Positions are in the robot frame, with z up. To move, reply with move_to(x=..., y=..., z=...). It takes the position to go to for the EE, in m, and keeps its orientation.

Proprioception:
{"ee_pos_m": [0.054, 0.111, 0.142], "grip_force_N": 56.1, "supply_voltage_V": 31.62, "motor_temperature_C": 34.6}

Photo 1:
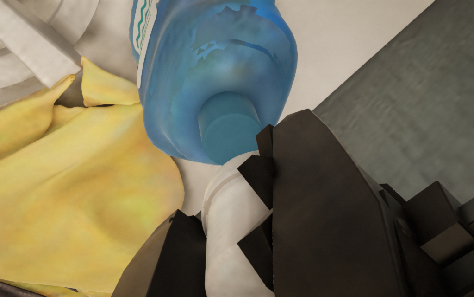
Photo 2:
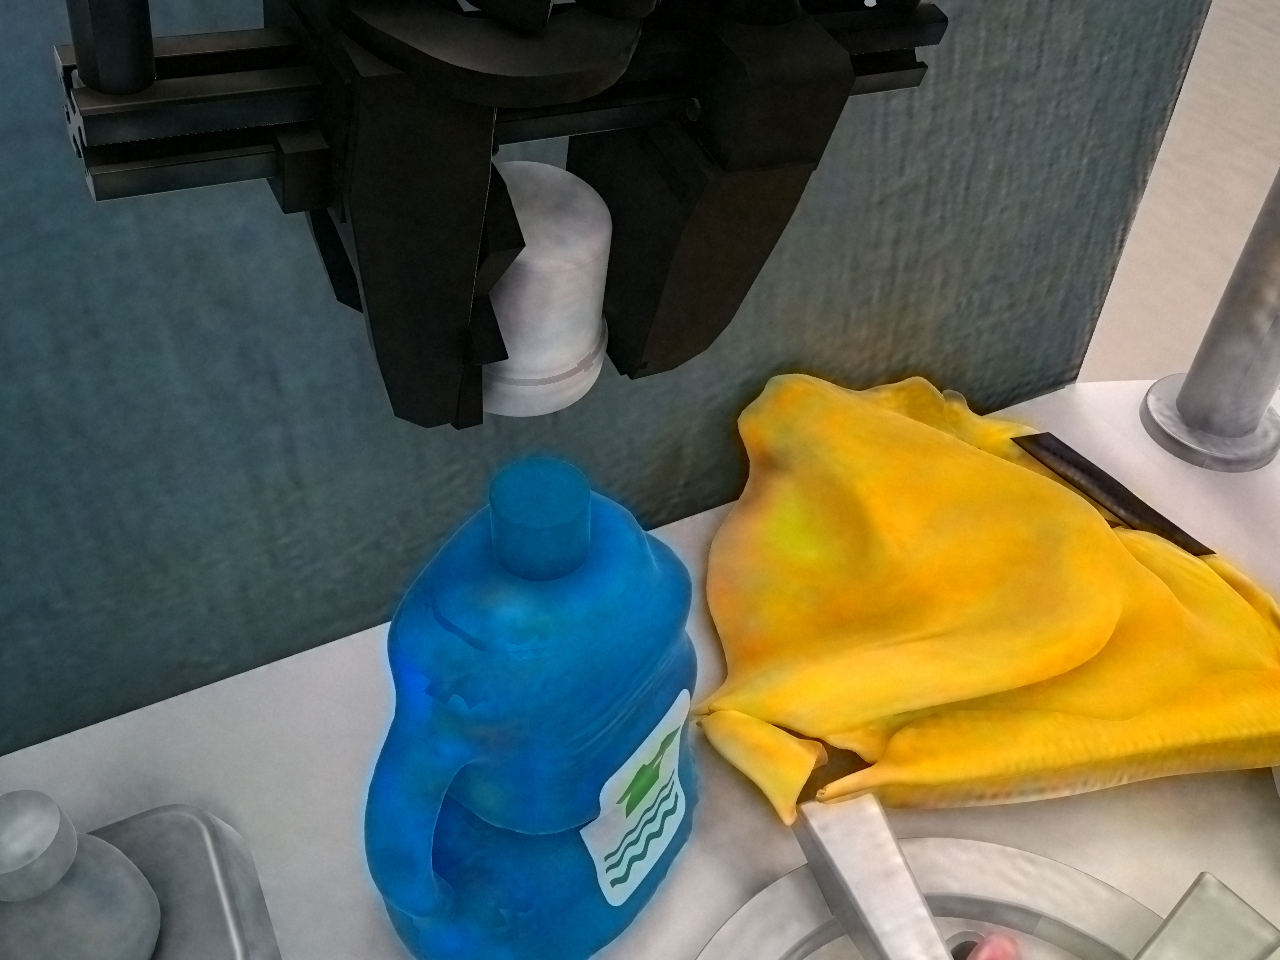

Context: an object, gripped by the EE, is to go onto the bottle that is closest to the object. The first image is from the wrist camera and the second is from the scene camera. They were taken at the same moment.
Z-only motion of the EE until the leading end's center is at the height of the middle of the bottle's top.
move_to(x=0.054, y=0.111, z=0.114)
